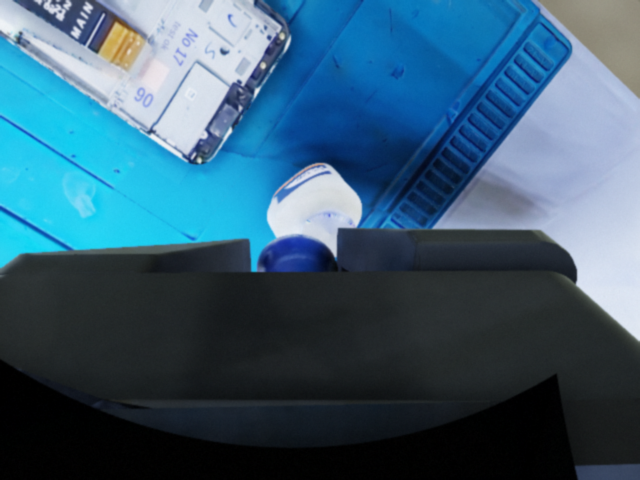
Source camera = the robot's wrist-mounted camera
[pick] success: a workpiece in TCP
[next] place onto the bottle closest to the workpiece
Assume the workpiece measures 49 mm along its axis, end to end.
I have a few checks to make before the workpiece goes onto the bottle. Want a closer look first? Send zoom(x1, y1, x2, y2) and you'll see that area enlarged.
zoom(190, 130, 410, 350)
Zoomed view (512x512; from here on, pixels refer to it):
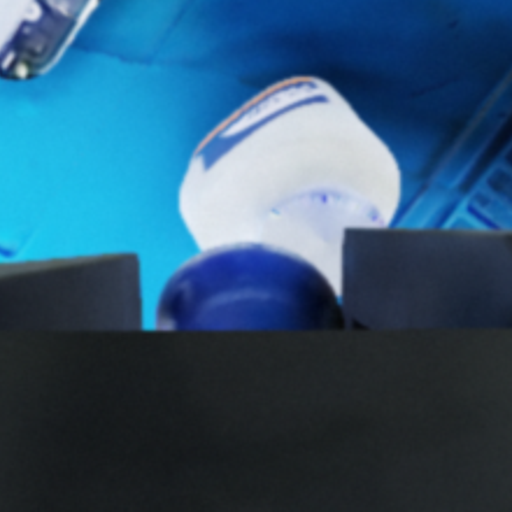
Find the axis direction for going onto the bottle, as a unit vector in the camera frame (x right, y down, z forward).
[-0.08, -0.28, 0.96]
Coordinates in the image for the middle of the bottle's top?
(324, 242)
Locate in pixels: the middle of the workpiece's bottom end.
(248, 321)
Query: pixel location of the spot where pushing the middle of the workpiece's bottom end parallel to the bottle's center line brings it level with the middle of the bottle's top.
(243, 272)
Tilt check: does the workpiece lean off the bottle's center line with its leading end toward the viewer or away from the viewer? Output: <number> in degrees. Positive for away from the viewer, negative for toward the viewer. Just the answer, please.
0
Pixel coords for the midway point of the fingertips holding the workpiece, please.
(242, 292)
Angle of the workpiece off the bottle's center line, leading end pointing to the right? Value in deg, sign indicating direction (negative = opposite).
-1
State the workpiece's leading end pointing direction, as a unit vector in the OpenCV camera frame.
[-0.10, -0.28, 0.95]
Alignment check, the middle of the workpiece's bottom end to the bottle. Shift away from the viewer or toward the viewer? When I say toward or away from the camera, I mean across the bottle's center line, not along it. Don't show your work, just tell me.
toward
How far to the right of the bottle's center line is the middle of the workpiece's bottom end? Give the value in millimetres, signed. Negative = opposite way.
-12.0
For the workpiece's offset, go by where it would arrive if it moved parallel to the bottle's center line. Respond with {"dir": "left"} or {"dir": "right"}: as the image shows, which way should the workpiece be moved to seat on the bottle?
{"dir": "right"}
